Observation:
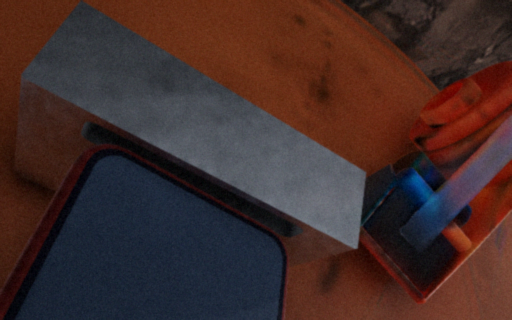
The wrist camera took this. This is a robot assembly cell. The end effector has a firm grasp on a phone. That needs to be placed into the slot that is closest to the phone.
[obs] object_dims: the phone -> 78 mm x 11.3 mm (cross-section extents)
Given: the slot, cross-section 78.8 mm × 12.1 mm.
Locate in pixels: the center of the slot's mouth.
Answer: [200, 186]
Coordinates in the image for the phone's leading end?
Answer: [198, 195]
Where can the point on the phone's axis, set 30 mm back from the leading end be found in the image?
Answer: [174, 281]
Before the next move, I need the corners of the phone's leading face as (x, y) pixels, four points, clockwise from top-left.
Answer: [113, 137], [282, 232], [264, 240], [100, 153]
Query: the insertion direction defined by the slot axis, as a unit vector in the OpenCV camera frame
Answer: [0.24, -0.81, 0.54]
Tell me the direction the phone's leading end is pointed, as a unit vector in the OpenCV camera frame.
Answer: [0.13, -0.75, 0.64]
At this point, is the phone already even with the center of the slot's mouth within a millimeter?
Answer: yes
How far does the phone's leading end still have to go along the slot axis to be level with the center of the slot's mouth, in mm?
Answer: 1 mm
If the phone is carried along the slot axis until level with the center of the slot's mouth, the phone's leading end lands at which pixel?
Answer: [199, 193]
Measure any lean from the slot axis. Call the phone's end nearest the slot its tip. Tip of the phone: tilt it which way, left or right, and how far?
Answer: 4° to the right
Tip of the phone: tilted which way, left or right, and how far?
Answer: 4° to the left
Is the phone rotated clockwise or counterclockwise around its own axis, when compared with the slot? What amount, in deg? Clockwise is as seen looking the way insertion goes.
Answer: clockwise, 7 degrees
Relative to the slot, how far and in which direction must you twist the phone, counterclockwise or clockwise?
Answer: Twist it 7° counterclockwise.
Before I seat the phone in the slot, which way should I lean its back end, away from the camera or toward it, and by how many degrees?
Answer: Away from the camera, by 8 degrees.
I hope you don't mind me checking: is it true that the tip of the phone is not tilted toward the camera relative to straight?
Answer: Yes
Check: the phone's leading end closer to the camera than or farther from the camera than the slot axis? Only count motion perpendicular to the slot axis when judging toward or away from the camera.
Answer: farther
